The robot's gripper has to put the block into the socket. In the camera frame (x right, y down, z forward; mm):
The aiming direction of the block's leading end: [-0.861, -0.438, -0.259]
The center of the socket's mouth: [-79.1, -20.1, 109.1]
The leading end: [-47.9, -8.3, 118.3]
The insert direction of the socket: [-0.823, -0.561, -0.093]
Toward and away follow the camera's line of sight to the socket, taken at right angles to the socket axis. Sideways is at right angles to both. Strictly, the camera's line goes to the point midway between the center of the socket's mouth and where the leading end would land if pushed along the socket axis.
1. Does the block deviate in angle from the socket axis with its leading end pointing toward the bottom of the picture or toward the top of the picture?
down
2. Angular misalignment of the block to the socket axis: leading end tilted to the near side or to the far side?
near side
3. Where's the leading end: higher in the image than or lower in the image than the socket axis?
higher
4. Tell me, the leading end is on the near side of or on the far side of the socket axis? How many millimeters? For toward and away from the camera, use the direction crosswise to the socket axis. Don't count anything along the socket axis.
far side, 4.5 mm
